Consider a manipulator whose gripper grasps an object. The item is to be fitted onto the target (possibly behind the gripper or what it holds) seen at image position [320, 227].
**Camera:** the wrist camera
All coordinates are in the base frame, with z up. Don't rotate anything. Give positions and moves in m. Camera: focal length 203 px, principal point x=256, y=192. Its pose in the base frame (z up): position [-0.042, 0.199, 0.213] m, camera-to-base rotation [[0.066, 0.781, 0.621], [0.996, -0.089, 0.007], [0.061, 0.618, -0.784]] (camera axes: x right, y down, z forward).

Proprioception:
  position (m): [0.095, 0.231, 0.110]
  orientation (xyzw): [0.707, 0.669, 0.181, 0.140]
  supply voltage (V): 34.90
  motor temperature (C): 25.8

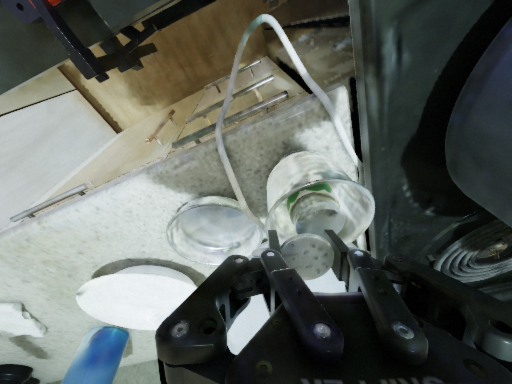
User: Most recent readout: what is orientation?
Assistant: [0.707, 0.669, 0.181, 0.140]
